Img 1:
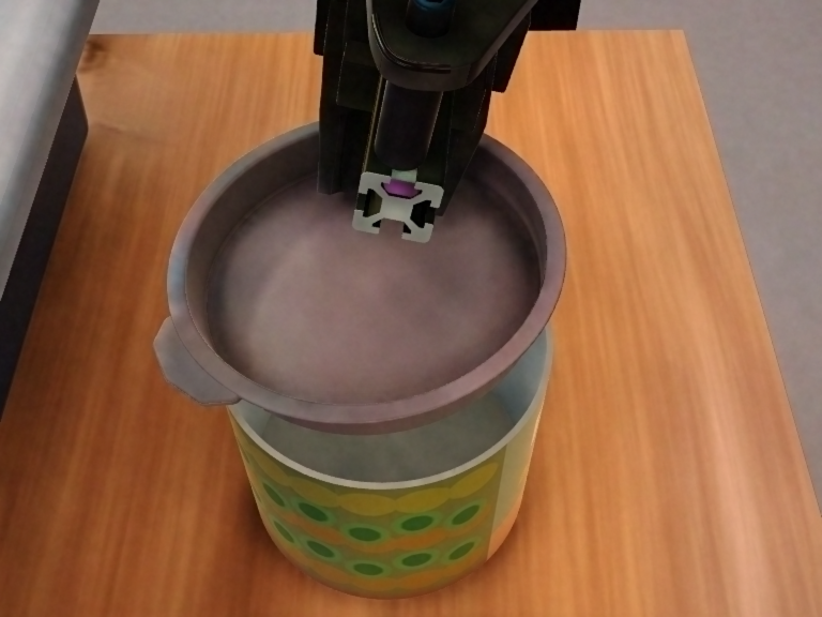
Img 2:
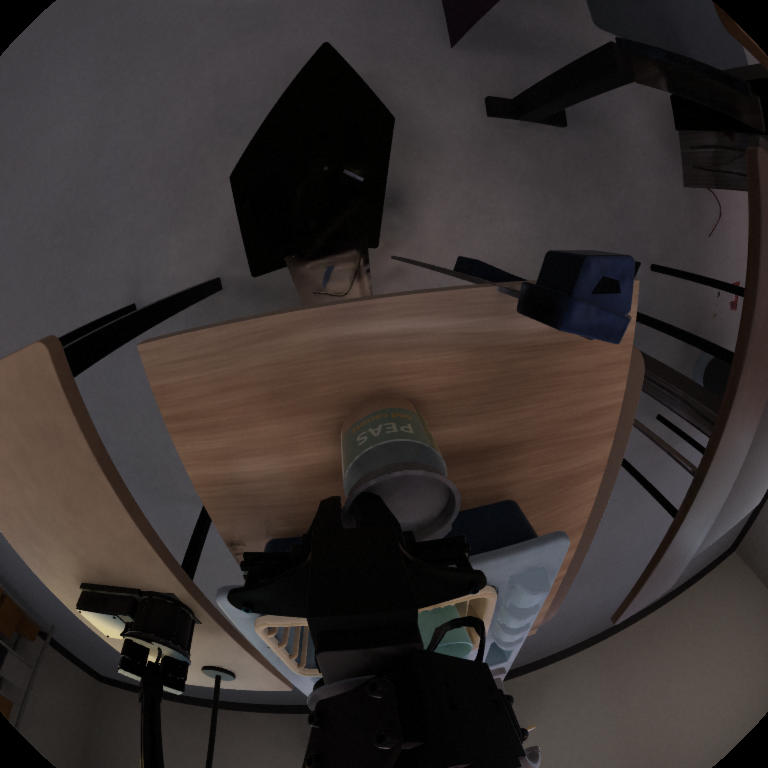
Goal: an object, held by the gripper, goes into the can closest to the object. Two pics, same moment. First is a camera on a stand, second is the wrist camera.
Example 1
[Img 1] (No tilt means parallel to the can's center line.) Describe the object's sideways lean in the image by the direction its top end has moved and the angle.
Left, 4°

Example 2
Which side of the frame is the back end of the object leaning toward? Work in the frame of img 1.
Left

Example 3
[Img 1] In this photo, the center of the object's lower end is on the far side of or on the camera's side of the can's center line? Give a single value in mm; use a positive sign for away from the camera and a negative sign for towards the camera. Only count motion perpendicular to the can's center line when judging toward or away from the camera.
0.8

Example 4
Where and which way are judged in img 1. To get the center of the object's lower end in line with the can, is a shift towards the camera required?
Yes

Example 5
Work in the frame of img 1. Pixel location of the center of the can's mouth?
(384, 334)

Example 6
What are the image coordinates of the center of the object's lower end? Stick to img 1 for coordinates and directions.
(371, 285)

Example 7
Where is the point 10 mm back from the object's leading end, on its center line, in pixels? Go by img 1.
(365, 249)

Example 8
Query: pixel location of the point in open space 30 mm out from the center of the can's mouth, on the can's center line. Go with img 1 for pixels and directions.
(379, 227)

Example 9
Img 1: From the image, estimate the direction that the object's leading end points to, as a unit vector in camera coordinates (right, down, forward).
[0.08, 0.59, 0.80]

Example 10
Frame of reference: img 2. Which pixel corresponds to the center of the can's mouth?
(396, 483)

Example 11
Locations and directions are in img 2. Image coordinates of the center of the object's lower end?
(399, 501)

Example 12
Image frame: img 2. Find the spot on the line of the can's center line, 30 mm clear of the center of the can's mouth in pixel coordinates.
(405, 518)

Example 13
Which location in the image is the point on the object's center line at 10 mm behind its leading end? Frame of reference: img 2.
(402, 514)

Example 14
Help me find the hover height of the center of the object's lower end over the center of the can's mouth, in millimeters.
13.9

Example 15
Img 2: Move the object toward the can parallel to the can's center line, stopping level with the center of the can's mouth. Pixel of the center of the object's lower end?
(395, 485)

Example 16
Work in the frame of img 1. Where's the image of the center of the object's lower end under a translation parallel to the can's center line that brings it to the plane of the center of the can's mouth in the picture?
(374, 331)
